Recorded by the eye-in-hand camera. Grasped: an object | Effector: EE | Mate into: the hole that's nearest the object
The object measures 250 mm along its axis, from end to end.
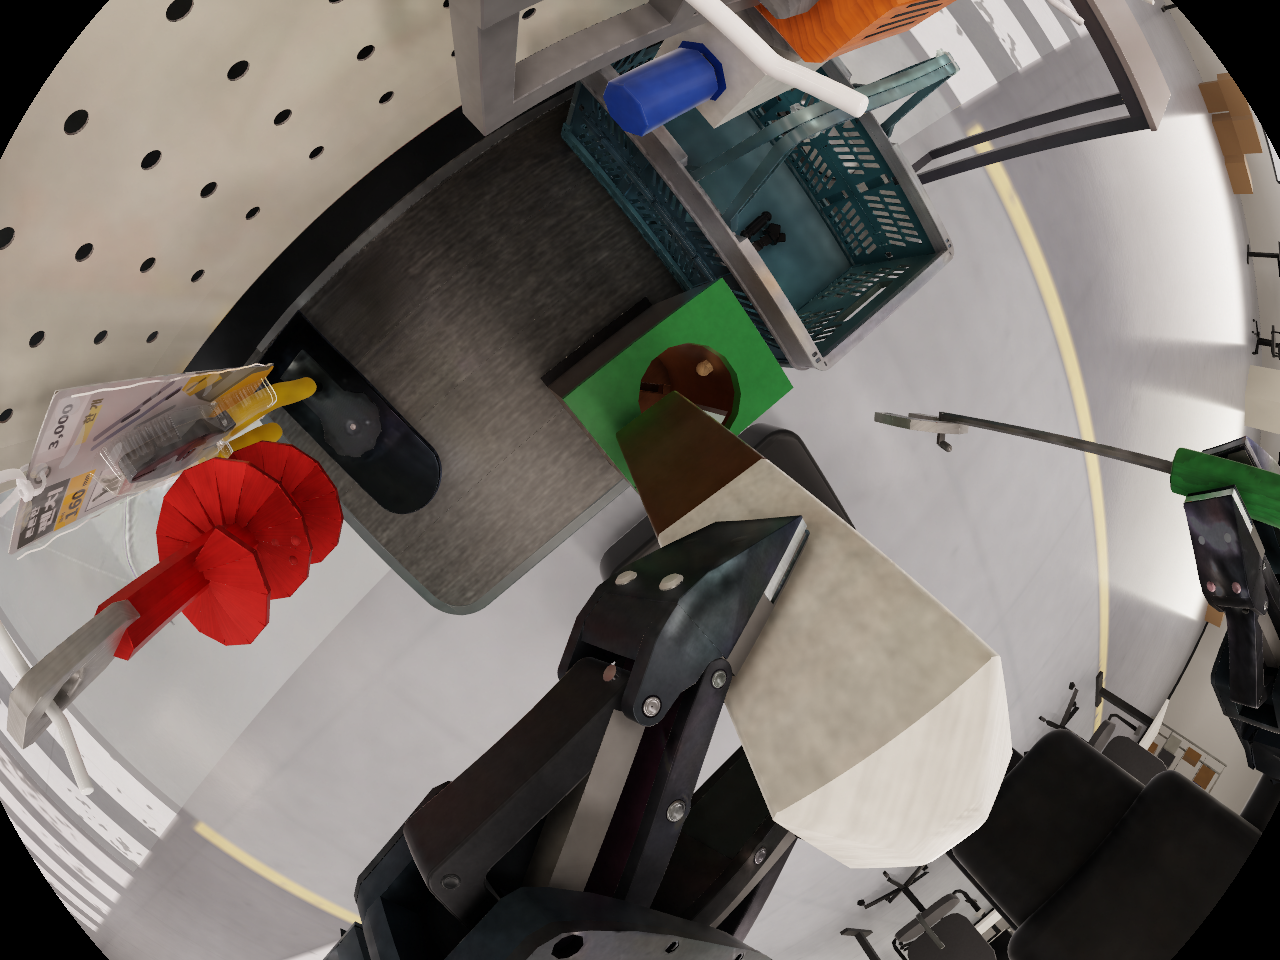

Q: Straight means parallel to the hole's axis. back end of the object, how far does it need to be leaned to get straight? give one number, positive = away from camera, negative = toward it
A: +3°
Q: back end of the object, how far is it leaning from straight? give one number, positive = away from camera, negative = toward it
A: -3°
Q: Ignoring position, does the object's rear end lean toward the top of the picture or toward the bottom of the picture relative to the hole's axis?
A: Down
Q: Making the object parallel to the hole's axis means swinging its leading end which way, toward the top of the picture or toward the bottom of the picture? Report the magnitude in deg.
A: Down, 7°
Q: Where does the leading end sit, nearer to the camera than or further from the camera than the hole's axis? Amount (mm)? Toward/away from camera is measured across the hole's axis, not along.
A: Nearer, 12.1 mm
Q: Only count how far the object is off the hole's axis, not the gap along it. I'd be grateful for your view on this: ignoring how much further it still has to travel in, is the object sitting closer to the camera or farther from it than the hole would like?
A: closer
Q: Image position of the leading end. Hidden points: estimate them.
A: [664, 438]
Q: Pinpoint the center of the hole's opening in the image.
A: [691, 397]
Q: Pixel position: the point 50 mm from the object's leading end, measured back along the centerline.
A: [683, 463]
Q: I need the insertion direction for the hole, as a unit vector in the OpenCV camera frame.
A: [-0.24, -0.23, 0.94]
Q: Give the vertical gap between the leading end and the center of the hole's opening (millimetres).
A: 12.0 mm
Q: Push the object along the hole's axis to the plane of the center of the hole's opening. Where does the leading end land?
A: [658, 435]
